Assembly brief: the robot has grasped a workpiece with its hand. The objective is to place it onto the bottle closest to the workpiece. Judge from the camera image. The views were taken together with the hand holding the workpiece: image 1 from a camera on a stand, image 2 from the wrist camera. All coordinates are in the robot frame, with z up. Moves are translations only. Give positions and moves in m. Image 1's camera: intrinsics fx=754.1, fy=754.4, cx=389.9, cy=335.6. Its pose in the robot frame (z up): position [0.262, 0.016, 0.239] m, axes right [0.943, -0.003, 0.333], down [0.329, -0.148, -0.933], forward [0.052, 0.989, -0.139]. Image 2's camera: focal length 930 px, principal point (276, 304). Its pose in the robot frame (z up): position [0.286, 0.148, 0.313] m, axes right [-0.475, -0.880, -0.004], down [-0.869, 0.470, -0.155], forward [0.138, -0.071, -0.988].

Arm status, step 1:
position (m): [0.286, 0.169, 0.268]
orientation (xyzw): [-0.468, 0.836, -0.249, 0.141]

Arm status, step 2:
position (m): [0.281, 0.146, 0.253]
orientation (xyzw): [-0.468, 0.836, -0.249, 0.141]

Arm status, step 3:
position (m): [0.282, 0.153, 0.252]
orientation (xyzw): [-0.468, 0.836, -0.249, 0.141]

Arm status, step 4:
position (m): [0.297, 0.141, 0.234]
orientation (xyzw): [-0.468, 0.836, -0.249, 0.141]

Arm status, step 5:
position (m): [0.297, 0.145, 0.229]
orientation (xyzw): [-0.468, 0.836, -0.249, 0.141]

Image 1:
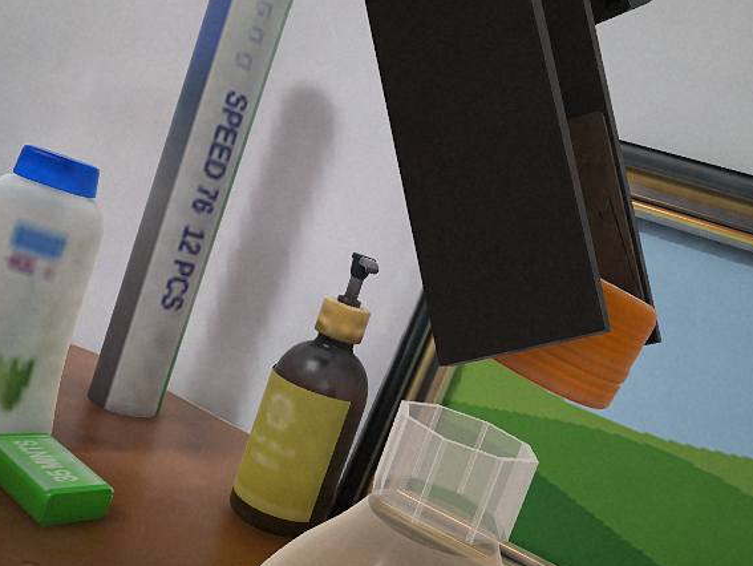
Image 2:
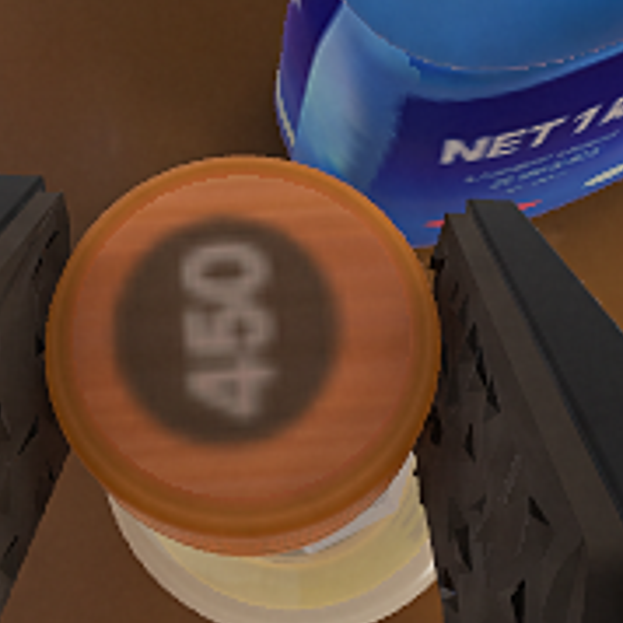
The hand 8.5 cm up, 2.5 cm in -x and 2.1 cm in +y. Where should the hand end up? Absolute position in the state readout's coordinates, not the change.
[0.272, 0.166, 0.314]
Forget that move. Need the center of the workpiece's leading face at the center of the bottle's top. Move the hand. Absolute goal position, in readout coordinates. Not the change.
[0.291, 0.142, 0.215]
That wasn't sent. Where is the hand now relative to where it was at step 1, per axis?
[0.011, -0.024, -0.039]
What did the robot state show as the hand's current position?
[0.297, 0.145, 0.229]
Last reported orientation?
[-0.468, 0.836, -0.249, 0.141]
